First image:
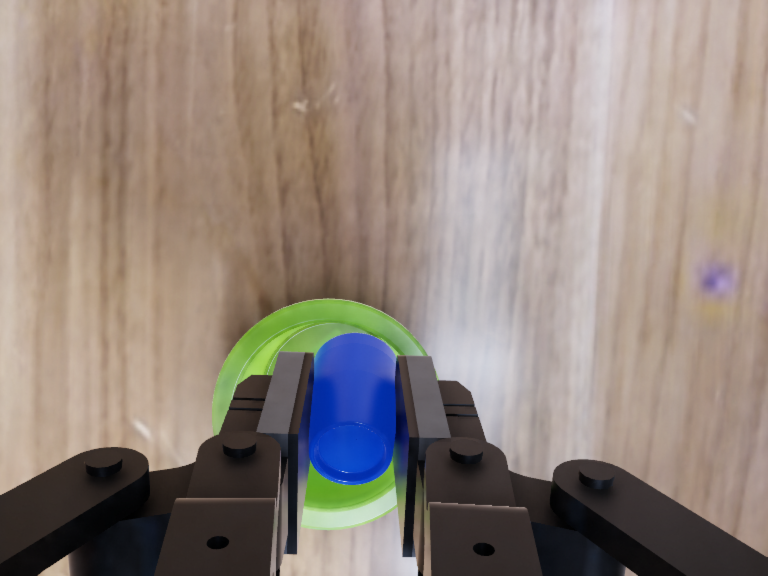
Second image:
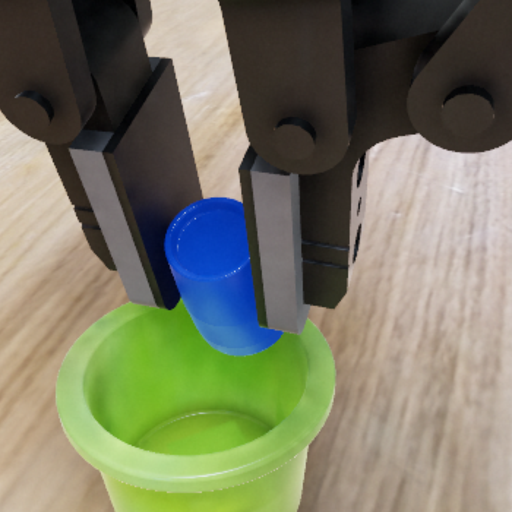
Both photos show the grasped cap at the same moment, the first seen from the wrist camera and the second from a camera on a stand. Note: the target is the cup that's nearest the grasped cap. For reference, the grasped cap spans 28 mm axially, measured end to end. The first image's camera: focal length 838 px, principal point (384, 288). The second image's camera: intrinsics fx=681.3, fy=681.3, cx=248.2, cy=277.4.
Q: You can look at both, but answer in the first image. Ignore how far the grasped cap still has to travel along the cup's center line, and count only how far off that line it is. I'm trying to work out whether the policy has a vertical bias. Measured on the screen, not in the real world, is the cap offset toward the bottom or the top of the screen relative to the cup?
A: Top

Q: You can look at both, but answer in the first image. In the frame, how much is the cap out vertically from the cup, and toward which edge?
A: 11 mm, toward the top edge

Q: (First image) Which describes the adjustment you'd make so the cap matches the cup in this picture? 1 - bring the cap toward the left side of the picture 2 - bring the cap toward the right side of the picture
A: 1

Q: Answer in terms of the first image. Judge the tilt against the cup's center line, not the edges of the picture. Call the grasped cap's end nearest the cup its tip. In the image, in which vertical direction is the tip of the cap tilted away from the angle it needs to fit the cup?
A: Up
